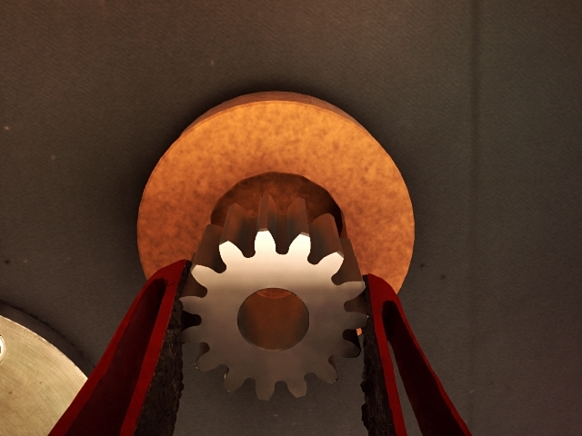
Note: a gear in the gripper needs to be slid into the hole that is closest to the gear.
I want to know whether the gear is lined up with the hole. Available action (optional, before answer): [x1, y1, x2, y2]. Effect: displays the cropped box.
[40, 50, 400, 410]
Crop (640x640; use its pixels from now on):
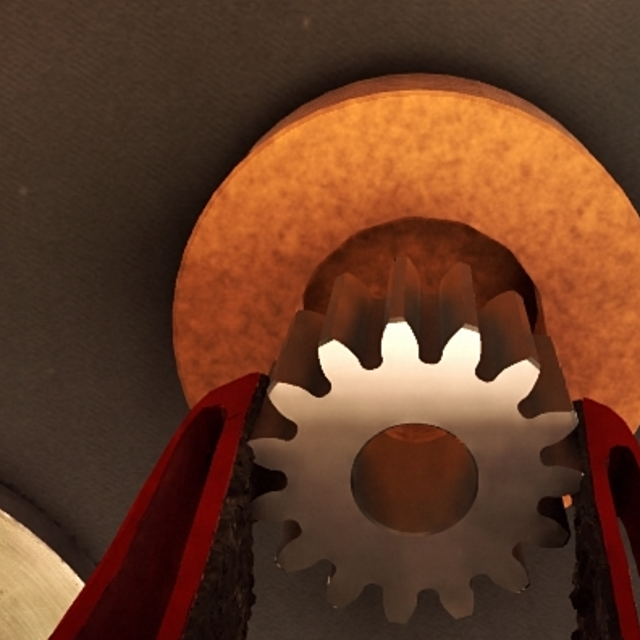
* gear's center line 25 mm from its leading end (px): [414, 479]
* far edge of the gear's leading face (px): [419, 522]
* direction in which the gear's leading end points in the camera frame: [-0.02, -0.33, 0.94]
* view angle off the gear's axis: 24°
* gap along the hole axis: 32.0 mm
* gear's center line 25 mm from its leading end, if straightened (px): [417, 475]
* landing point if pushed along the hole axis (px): [415, 322]
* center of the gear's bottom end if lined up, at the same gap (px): [422, 415]
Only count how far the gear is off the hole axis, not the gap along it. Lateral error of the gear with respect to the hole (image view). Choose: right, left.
Left
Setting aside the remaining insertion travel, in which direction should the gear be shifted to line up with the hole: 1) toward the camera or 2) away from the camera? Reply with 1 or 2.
2
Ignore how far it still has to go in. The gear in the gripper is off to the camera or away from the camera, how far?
To the camera, 3.4 mm.
